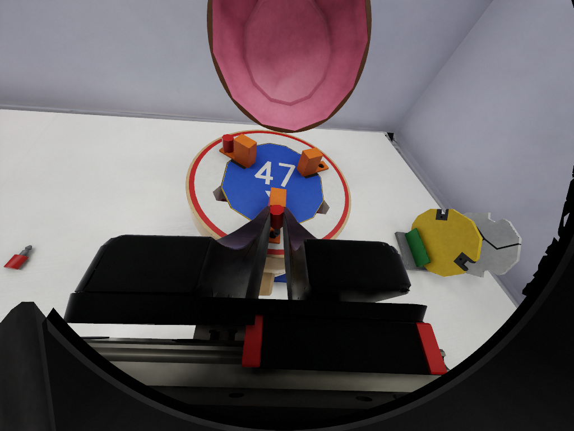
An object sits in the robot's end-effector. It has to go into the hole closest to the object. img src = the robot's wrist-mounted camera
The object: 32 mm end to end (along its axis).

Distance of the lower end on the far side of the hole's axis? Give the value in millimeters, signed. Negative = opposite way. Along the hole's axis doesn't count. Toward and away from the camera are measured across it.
-2

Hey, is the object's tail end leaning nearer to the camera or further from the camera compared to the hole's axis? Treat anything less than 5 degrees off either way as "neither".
further

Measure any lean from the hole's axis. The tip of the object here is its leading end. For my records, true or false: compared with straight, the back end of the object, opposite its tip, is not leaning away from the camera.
False

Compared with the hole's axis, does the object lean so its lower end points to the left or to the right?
right

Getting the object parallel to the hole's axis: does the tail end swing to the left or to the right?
right
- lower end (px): (277, 235)
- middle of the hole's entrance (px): (272, 234)
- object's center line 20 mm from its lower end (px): (276, 219)
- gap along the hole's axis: 3 mm
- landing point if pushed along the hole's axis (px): (276, 237)
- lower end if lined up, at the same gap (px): (273, 232)
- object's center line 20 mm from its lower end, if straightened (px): (280, 224)
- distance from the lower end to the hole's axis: 4 mm
